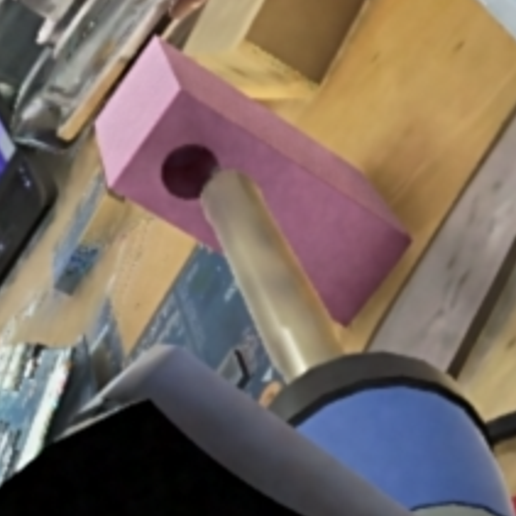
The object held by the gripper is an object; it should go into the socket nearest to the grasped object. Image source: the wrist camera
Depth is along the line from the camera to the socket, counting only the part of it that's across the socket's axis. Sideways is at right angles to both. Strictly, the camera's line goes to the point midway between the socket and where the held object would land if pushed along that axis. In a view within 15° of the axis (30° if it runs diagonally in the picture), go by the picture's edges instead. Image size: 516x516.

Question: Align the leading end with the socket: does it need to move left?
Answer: Yes

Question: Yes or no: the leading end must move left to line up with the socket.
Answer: Yes

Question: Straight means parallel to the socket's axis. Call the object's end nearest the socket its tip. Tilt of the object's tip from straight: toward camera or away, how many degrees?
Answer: Away, 2°

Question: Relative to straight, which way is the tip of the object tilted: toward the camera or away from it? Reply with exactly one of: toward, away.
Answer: away

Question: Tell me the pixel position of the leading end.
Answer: [214, 167]

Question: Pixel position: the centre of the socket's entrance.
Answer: [190, 172]

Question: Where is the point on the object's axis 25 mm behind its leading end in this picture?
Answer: [238, 214]

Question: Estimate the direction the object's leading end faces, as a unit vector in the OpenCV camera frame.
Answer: [-0.19, -0.38, 0.90]

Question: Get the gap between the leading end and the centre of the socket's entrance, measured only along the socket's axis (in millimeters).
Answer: 2.5

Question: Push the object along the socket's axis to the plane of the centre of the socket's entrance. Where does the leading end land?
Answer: [212, 162]

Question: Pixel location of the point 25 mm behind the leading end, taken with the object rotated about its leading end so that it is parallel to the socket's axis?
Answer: [239, 220]
